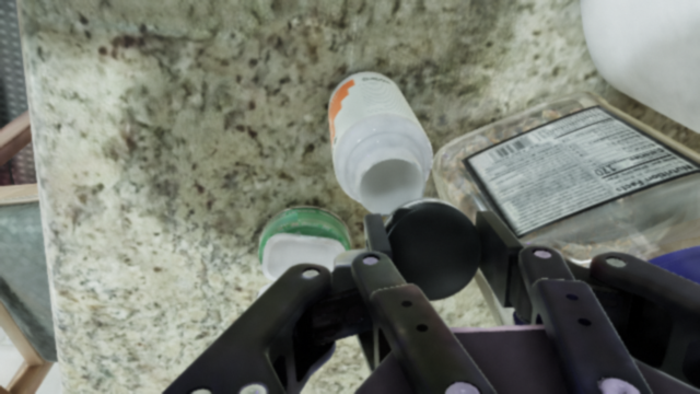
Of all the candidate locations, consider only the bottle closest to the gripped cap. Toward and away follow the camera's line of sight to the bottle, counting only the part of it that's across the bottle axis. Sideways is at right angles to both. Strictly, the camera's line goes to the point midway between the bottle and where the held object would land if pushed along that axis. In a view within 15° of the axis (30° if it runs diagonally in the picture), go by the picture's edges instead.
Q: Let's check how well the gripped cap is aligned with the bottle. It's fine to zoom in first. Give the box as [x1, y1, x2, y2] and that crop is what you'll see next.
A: [300, 80, 550, 330]
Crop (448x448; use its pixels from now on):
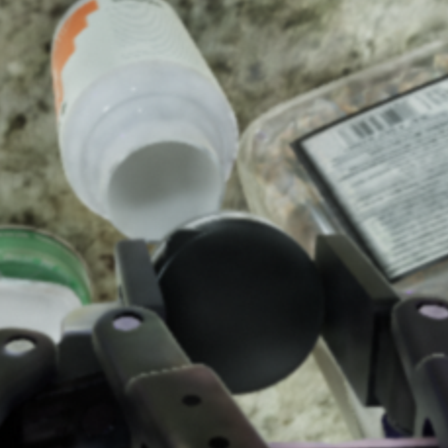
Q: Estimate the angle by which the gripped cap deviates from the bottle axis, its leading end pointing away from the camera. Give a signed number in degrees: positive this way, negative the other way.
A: 23.7
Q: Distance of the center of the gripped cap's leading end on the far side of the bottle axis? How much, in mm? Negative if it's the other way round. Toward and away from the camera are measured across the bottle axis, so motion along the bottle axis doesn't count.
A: 16.8
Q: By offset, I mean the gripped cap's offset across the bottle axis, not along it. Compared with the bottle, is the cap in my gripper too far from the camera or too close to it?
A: It's too far from the camera.
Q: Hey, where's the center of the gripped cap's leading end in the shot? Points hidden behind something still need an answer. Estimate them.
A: (224, 293)
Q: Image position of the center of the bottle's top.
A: (164, 192)
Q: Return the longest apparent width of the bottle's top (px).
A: 125
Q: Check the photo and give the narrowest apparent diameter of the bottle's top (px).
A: 104
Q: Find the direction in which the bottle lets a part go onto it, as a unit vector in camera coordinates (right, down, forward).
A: [-0.08, -0.53, 0.84]
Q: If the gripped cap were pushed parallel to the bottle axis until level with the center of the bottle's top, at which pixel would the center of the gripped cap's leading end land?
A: (202, 235)
